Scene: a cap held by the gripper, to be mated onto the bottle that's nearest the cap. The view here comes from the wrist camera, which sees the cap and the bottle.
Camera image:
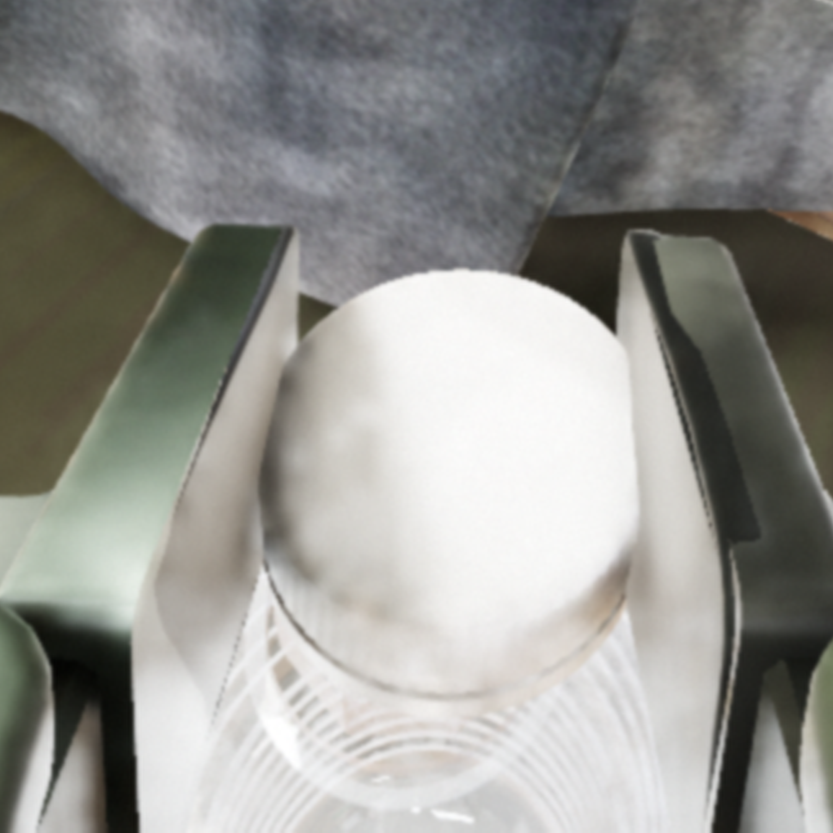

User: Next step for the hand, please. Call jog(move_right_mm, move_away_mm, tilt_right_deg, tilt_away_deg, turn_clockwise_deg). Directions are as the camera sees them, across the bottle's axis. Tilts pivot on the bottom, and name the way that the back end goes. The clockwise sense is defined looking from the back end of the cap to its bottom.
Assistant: jog(-3.5, 2.1, 0, -5, 0)
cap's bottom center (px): x=456, y=510
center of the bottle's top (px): x=411, y=556
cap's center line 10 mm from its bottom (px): x=460, y=434
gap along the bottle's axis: 12.9 mm
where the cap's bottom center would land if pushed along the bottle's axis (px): x=453, y=581
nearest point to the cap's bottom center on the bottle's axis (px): x=410, y=484
